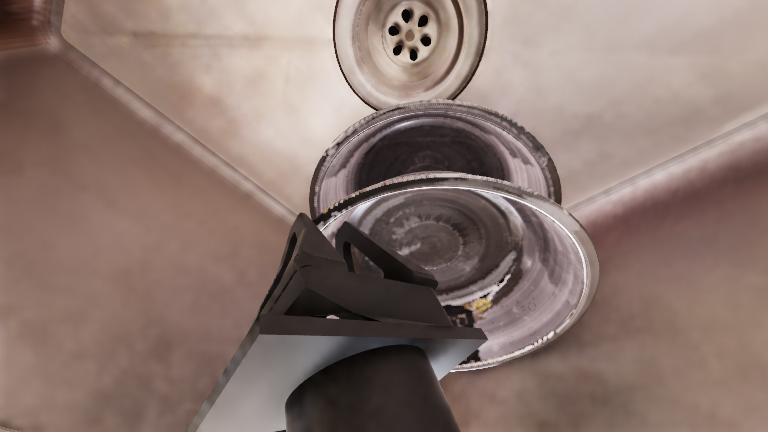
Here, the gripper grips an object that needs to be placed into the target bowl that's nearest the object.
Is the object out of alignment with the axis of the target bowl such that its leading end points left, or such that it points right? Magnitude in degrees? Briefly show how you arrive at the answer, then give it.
Leading end at [429, 245]
30 mm back along its center line: [430, 271]
If it were straight, that would be at [429, 272]
The difference has a component of 1.5 px right
At about 1.28 px/mm, that's 1.5 / 1.28 = 1.2 mm
Its back end leans asin(1.2 / 30) = 2° that way, so its leading end points left
So: 2 degrees left
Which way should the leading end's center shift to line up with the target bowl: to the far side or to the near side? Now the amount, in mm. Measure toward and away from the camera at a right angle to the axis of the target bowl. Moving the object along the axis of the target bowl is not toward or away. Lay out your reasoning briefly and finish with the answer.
Leading end at [429, 245], target bowl at [426, 225]
Gap along the axis ≈ 5.3 mm
Pushed straight in, it lands at [429, 241]
Its miss has a component of 15.8 px to the far side
Scale that way ≈ 0.85 px/mm
Offset = 15.8 / 0.85 = 18.6 mm
So: 18.6 mm to the near side
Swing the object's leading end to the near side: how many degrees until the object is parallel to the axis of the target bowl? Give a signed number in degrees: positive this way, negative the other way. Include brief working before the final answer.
If it were straight, the object would be seen about 45° from end-on
It's seen about 43° from end-on
Its back end leans 45 - 43 = 2° to the near side, so its leading end points to the far side
So: 2
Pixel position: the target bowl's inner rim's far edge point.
[427, 293]
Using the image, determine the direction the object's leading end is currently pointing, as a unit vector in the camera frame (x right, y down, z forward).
[0.08, -0.60, 0.80]
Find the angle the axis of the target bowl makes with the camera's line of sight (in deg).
41
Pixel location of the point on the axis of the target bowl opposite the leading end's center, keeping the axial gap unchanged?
[426, 229]
